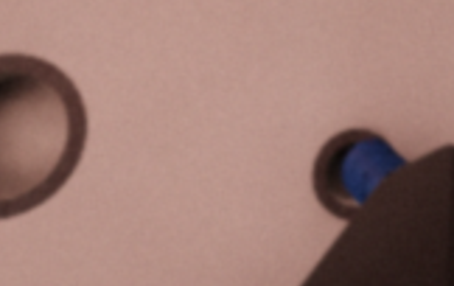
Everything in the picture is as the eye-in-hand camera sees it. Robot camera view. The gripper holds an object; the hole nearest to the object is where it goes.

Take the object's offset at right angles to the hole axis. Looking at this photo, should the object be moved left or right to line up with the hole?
It should be moved left.
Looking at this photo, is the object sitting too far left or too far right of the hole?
It's sitting too far right.
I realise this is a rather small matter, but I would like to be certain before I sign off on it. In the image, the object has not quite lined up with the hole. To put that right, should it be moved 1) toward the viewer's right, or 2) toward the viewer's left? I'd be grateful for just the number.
2
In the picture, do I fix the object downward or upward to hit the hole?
Fix it downward in the picture.
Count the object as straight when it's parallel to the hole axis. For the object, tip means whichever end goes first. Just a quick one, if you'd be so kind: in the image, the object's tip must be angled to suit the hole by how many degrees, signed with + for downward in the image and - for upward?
+19.4°
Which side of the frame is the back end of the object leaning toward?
Right
